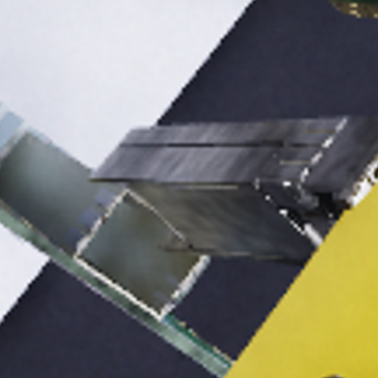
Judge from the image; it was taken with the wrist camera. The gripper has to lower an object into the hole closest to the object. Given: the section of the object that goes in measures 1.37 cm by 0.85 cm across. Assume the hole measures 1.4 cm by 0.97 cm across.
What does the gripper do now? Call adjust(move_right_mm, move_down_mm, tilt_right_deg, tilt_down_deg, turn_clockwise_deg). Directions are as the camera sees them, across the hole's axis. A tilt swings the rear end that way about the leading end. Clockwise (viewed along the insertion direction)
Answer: adjust(0.4, 8.6, -7, 9, -8)

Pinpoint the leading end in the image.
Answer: (143, 188)

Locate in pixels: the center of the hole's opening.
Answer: (143, 254)

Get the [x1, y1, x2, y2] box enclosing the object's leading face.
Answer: [83, 125, 200, 251]

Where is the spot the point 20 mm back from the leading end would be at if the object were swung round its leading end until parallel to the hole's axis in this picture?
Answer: (204, 222)

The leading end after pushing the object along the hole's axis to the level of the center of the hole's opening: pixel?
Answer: (140, 186)
